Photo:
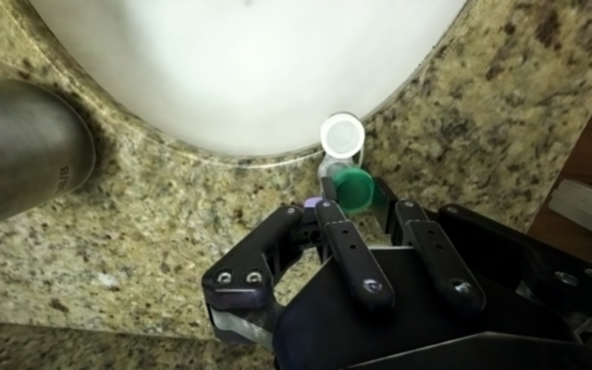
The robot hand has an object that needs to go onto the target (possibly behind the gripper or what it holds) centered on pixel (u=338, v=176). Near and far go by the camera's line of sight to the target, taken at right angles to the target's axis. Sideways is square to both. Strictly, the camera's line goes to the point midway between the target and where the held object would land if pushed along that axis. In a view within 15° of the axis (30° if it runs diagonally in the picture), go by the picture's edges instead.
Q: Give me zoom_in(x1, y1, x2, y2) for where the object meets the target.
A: zoom_in(310, 110, 410, 210)
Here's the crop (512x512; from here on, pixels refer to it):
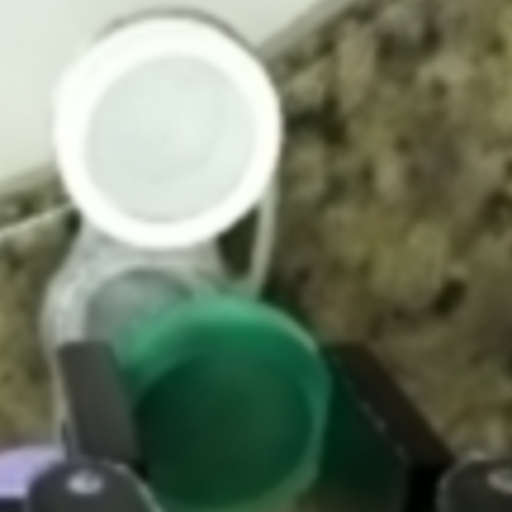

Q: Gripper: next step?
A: Tilt the object's rear end 5° toward the camera, pivoting on its leading end. Move the object 5 mm left and 3 mm toward the camera. Then push it straight on.

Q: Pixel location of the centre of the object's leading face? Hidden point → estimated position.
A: [207, 397]

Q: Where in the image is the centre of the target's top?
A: [148, 342]

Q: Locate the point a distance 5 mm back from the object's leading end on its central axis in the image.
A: [214, 416]

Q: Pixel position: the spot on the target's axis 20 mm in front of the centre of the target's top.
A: [167, 396]

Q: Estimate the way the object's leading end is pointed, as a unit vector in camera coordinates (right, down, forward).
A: [0.02, -0.48, 0.88]

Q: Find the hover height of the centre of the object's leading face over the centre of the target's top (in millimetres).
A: 19 mm

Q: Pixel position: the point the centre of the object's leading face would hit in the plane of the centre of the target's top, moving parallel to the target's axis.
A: [185, 344]

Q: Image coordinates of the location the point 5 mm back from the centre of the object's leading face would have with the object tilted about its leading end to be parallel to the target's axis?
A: [214, 413]

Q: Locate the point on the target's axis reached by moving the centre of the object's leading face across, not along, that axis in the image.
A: [167, 394]
